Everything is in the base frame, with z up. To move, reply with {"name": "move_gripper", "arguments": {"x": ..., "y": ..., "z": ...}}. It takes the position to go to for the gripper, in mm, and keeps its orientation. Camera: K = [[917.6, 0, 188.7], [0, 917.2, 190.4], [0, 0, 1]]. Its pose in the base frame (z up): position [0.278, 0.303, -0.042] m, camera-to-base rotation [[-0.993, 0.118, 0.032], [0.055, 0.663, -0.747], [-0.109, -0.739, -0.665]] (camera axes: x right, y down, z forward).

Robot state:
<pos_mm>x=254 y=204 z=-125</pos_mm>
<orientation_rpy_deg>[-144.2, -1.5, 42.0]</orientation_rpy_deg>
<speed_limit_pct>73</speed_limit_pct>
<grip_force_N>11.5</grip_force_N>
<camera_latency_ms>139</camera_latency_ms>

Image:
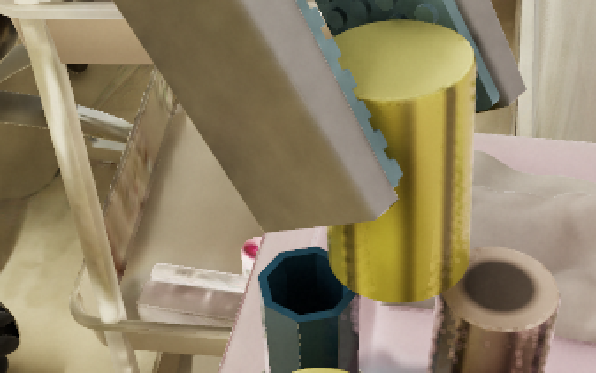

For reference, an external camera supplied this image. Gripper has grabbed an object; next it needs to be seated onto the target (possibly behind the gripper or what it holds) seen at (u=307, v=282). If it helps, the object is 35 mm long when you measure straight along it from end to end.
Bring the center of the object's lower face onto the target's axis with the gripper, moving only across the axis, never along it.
{"name": "move_gripper", "arguments": {"x": 268, "y": 202, "z": -125}}
